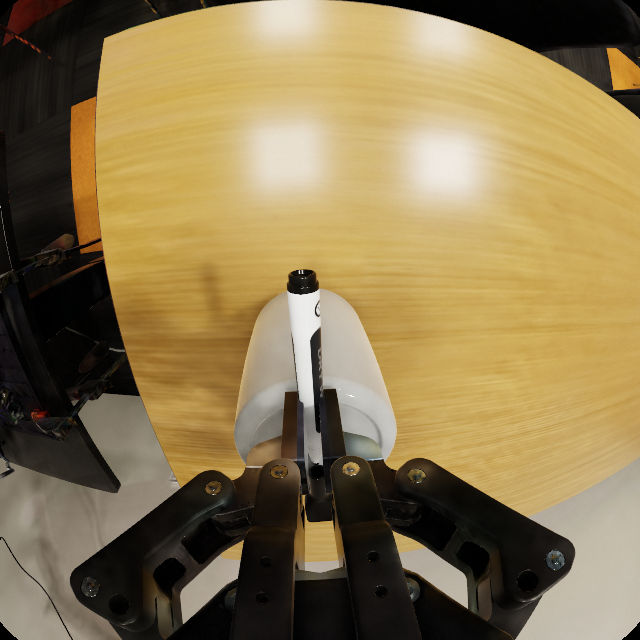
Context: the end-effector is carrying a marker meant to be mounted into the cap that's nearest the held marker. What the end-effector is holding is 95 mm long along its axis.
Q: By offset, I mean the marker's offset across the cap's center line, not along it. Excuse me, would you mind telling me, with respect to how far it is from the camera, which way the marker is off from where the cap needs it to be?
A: Too far from the camera

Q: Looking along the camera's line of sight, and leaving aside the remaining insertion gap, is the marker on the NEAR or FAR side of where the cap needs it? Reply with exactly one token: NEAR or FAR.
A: FAR

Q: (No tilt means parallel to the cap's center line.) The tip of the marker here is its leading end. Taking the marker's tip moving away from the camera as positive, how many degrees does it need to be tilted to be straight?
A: -2°
